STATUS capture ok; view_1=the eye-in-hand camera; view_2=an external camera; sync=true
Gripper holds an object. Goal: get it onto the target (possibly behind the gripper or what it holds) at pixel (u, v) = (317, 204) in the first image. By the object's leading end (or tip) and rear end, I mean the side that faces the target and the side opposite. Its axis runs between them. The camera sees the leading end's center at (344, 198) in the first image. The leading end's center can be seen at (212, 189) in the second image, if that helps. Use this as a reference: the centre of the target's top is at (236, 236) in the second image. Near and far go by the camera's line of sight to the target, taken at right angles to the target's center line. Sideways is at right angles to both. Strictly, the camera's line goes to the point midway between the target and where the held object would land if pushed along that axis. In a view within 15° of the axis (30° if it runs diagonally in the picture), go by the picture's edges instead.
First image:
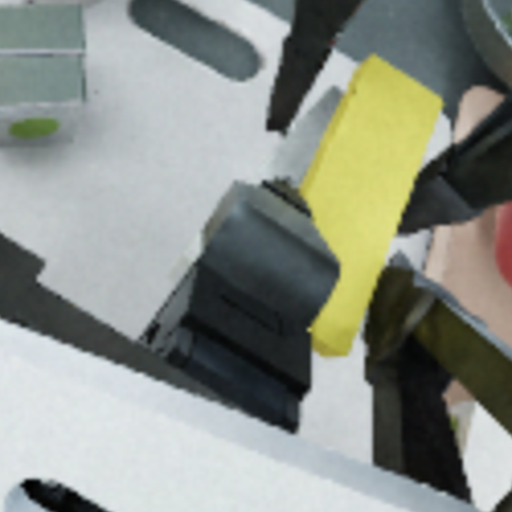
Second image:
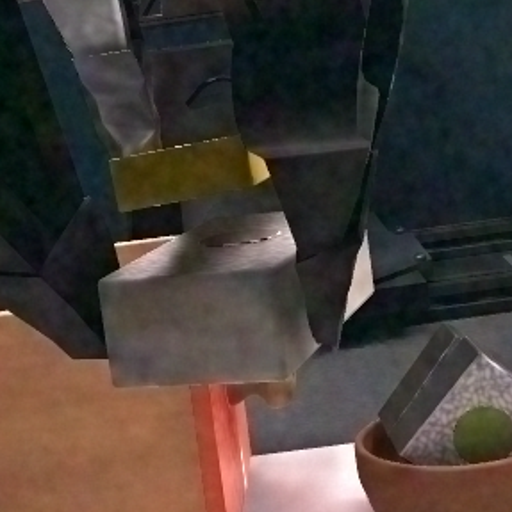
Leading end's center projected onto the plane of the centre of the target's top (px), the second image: (219, 238)
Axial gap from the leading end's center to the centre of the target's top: 1.03 cm
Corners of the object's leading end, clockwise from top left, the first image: (356, 66), (425, 112), (330, 363), (242, 307)

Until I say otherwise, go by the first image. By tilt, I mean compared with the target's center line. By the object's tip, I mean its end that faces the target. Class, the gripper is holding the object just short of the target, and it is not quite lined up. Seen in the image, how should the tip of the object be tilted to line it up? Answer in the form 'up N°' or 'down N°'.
down 5°
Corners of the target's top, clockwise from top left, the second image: (82, 280), (210, 214), (363, 200), (272, 265)
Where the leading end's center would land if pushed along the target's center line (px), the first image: (328, 211)
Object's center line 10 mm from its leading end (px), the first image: (362, 188)
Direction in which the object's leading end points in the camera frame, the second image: [0.19, 0.98, 0.00]
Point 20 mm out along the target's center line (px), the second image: (223, 141)

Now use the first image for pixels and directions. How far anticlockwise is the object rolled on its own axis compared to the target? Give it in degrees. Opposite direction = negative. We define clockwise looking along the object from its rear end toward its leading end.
13

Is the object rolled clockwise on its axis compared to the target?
No

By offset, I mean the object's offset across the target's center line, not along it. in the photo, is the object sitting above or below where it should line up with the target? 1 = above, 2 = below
2

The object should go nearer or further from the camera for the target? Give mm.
Nearer, 1.3 mm.
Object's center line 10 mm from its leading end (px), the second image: (203, 142)
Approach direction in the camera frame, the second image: [0.14, 0.99, 0.08]
